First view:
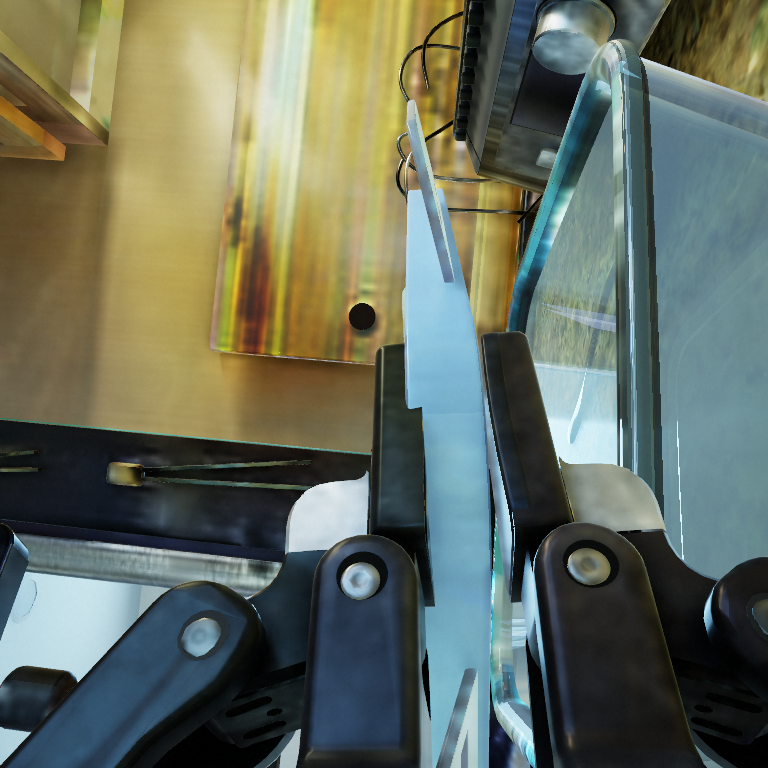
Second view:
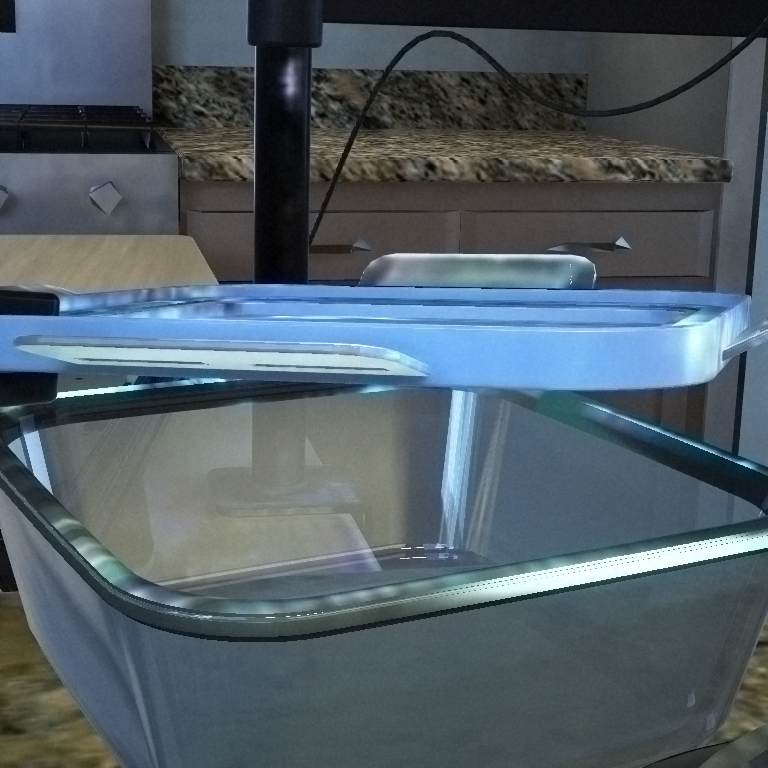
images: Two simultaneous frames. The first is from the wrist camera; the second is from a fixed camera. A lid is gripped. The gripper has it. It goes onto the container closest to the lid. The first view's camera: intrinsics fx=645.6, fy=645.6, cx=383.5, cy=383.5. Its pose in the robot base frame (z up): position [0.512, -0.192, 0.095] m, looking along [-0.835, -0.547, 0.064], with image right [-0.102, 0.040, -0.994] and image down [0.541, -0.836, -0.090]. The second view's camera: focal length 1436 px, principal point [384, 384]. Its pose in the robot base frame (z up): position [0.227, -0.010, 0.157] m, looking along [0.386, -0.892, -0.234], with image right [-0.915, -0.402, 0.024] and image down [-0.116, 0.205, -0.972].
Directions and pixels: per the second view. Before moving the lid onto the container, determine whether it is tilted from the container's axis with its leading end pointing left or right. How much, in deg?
Right, 1.3°

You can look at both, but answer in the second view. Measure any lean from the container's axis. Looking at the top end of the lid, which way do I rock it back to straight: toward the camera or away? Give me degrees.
Toward the camera, 7.3°

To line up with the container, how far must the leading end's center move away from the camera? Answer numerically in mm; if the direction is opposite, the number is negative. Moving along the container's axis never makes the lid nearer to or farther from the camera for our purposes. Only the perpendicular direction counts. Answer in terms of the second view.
-24.3

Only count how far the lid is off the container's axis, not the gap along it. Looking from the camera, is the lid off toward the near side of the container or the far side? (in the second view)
Far side

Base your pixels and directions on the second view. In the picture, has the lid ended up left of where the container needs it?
No

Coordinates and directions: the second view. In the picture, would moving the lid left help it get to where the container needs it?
Yes
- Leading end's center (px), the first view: [458, 508]
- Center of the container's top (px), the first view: [533, 438]
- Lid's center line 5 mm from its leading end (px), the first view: [441, 509]
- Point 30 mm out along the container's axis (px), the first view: [429, 428]
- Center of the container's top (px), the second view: [365, 448]
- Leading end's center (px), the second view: [379, 346]
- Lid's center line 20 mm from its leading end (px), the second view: [379, 265]
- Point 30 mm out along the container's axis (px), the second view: [368, 322]
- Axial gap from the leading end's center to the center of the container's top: 19.3 mm
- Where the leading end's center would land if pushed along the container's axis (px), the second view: [377, 421]
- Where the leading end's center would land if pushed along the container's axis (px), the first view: [522, 515]
